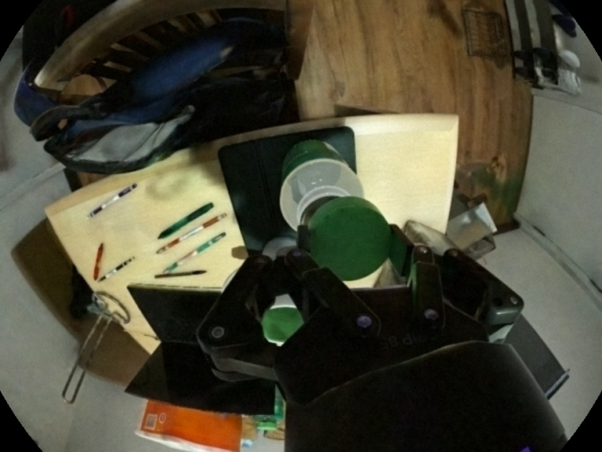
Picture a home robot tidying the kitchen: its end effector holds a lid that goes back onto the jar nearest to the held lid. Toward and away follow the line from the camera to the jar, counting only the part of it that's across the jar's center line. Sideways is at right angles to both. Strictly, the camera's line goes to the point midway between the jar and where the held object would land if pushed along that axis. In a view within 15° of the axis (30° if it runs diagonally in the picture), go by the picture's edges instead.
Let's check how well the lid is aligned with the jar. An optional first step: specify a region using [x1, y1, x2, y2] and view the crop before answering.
[270, 170, 410, 310]
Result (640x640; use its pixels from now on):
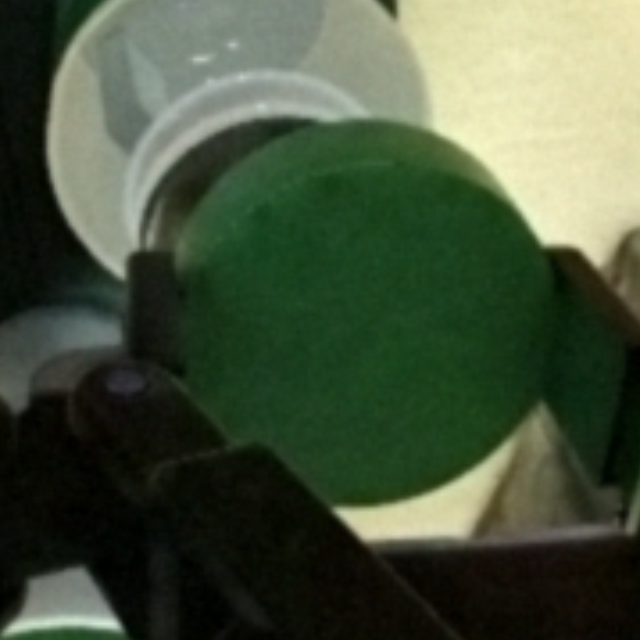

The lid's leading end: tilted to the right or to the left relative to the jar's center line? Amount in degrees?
Right, 1°

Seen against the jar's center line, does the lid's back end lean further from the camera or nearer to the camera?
Nearer

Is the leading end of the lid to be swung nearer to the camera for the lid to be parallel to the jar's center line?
Yes

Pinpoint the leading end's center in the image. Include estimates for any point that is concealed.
[352, 296]

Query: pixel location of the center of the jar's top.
[275, 245]

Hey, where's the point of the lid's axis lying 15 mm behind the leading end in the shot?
[369, 342]

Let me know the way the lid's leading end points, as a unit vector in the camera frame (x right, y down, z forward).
[0.00, -0.42, 0.91]

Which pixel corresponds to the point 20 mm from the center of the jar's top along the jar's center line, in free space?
[295, 309]

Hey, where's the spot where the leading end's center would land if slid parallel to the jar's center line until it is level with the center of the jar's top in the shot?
[329, 237]

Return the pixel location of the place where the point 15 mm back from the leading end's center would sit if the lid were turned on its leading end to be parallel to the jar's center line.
[373, 351]

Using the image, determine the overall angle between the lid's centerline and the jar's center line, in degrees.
7°
